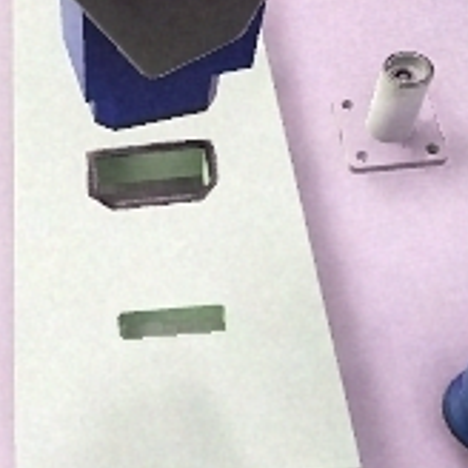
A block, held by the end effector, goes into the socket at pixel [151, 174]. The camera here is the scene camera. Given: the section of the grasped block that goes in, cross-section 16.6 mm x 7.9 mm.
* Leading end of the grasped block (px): [151, 99]
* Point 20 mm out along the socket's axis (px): [148, 95]
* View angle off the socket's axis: 38 degrees
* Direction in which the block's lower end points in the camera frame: [0.06, 0.52, 0.85]
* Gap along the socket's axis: 33.9 mm
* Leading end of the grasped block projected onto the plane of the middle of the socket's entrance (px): [156, 238]
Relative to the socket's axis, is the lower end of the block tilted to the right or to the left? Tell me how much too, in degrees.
Left, 4 degrees
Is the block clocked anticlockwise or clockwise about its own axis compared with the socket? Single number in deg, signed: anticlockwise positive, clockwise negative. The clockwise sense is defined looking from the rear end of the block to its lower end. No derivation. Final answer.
11
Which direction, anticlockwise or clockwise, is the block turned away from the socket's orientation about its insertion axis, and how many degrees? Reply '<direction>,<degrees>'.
anticlockwise,11
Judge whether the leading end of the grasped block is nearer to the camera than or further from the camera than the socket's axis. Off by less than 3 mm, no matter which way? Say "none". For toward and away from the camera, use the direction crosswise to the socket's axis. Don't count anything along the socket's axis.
Nearer
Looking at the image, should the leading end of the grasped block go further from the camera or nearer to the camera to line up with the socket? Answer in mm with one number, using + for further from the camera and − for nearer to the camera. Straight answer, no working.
13.6
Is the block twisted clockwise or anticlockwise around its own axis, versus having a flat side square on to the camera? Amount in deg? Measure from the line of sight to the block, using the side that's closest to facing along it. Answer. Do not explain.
Anticlockwise, 20 degrees
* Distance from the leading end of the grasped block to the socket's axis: 13.6 mm
